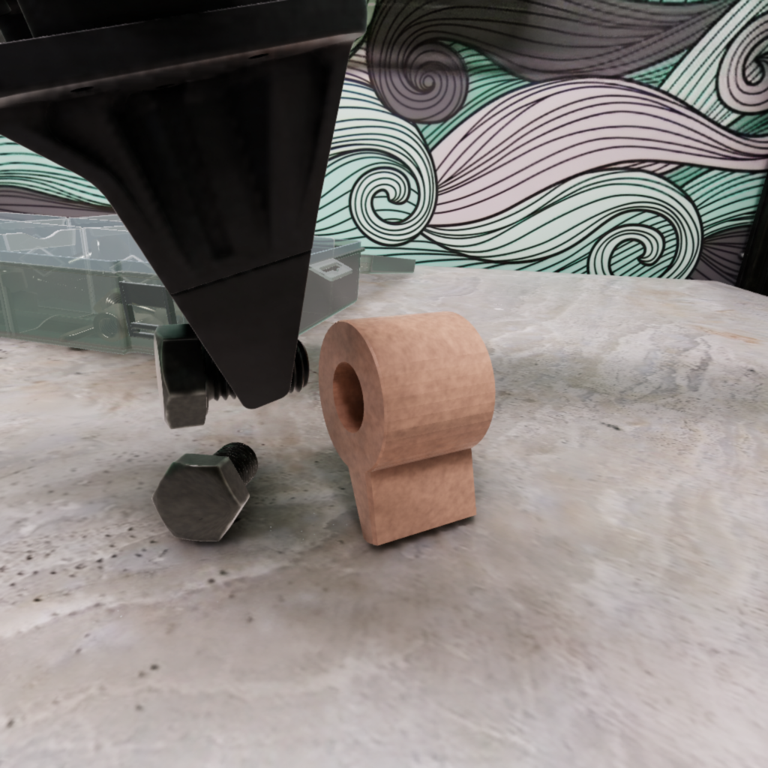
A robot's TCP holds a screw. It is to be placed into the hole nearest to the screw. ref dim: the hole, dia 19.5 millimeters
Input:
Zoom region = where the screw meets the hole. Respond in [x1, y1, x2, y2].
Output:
[60, 150, 430, 520]
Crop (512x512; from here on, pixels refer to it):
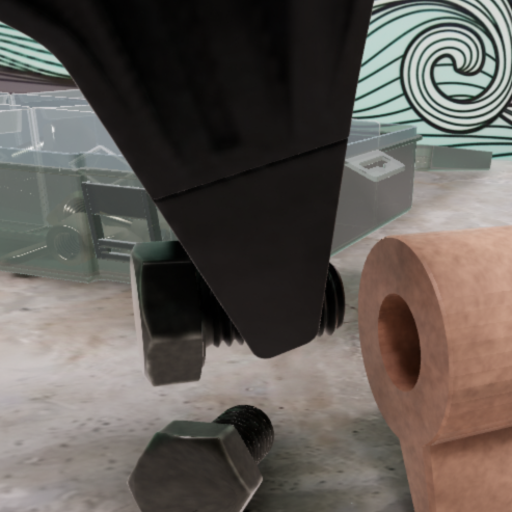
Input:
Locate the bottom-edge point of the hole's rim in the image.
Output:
(405, 392)
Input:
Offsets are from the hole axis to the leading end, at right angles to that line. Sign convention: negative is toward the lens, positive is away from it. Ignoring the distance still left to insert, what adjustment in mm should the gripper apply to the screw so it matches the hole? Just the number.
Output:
2
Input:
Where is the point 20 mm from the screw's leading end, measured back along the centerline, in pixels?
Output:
(223, 307)
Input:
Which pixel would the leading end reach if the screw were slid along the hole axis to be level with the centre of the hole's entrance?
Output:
(395, 290)
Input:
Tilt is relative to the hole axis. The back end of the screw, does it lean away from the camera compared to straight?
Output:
Yes
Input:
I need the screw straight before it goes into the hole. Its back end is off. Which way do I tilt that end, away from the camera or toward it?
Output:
Toward the camera.
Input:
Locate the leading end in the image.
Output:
(335, 297)
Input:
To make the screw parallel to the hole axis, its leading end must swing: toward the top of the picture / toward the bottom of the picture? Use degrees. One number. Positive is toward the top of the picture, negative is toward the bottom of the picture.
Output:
2
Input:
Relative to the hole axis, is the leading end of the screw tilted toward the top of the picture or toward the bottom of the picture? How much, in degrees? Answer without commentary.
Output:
down, 2 degrees
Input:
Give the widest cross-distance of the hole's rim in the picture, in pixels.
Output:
100 px
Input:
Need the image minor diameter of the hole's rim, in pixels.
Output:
40 px
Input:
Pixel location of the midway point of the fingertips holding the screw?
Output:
(282, 331)
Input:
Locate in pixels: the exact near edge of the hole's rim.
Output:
(419, 341)
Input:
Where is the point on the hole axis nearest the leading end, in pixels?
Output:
(339, 352)
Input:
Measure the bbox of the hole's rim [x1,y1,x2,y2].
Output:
[378, 293, 420, 392]
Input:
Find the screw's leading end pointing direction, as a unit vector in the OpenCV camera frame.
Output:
[0.90, -0.10, 0.43]
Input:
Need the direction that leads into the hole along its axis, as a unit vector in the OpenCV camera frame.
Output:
[0.87, -0.13, 0.47]
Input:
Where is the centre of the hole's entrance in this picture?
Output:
(398, 342)
